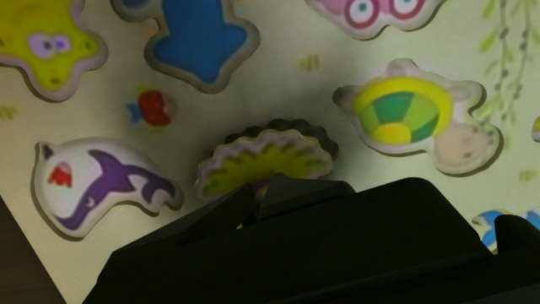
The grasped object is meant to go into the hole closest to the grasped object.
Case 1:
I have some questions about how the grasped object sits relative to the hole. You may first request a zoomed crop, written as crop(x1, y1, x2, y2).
crop(110, 24, 390, 304)
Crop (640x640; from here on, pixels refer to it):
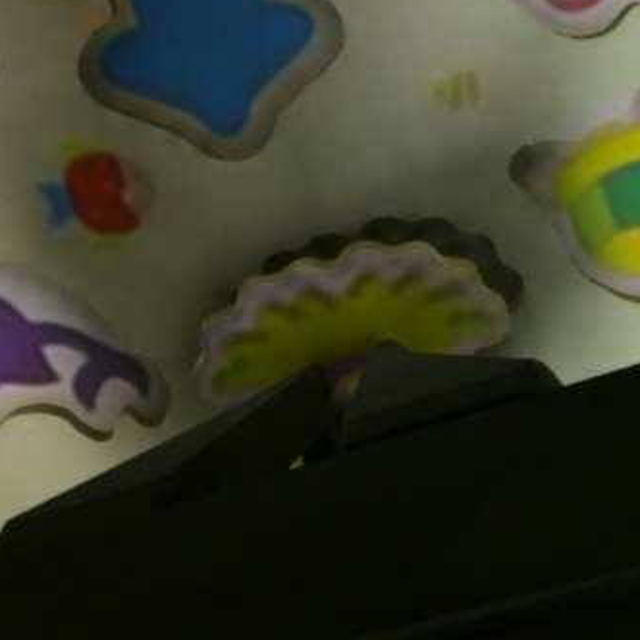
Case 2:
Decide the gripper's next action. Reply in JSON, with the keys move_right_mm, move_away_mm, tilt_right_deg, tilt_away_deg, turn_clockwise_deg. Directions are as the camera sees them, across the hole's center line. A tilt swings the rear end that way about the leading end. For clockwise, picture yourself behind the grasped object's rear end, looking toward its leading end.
{"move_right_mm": 4.0, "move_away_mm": -0.4, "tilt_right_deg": -1, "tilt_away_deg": -4, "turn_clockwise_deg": 0}
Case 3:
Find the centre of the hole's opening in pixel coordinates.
(376, 348)
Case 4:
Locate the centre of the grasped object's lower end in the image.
(357, 370)
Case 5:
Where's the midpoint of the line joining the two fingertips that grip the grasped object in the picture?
(361, 383)
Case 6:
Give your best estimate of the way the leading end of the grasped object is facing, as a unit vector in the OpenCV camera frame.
[-0.06, -0.50, 0.86]
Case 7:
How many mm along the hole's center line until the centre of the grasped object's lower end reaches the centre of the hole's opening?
7.0 mm
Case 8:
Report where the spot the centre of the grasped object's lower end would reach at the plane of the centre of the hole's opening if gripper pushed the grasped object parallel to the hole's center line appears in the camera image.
(356, 351)
